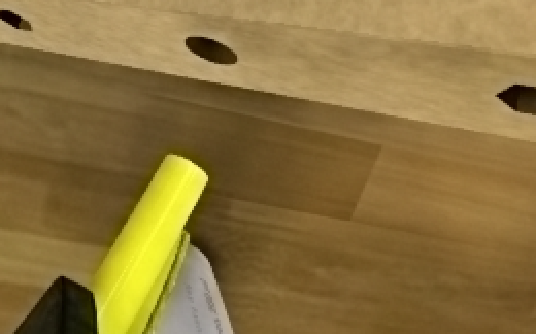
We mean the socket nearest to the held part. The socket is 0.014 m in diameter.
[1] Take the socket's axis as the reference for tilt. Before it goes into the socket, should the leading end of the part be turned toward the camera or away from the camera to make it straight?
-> toward

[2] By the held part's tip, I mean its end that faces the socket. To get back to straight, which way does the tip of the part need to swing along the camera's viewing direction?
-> Toward the camera

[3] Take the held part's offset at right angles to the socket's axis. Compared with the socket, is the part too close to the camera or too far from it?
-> Too close

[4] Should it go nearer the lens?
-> No

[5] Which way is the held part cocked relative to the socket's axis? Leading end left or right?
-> Right
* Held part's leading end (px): [187, 167]
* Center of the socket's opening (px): [210, 50]
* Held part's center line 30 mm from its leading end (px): [119, 290]
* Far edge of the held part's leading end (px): [184, 173]
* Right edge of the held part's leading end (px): [208, 179]

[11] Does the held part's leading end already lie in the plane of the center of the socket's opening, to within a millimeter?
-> No
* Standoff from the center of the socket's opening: 31.0 mm
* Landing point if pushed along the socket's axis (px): [232, 48]
